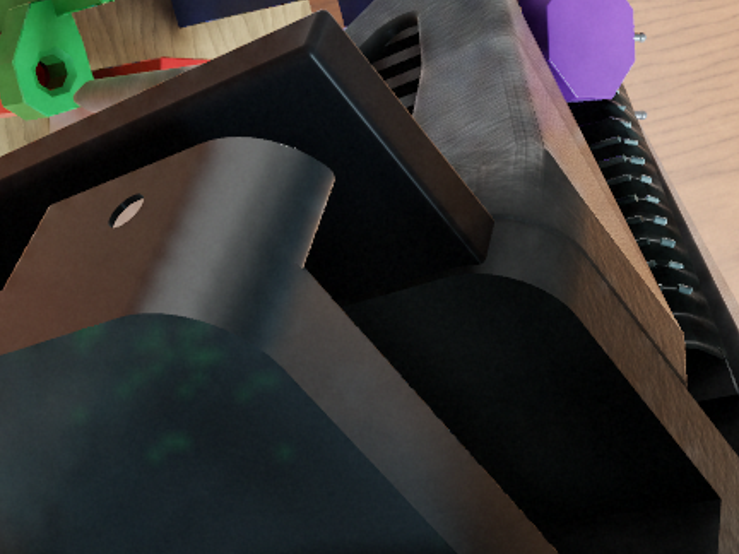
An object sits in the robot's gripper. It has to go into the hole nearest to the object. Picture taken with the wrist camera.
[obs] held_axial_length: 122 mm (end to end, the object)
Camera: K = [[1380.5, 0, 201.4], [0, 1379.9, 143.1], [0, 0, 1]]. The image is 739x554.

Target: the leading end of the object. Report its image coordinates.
[77, 98]
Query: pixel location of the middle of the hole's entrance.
[54, 71]
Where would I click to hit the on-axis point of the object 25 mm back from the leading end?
[148, 89]
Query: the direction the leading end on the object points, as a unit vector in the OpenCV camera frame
[-0.56, 0.03, 0.83]
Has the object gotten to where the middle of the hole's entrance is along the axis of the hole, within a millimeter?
no
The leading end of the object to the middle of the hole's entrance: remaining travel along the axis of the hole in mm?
7.8 mm
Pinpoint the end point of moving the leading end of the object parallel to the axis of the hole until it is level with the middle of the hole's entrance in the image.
[58, 101]
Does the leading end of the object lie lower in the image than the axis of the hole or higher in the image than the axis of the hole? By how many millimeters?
5.8 mm lower
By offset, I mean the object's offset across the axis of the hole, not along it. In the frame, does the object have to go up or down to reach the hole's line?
It has to go up in the frame.
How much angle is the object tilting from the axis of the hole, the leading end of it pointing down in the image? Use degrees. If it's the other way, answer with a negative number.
-1
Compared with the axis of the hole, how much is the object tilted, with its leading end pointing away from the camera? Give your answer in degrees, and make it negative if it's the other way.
-1
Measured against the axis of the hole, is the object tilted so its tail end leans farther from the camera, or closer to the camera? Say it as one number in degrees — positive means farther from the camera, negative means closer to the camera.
1
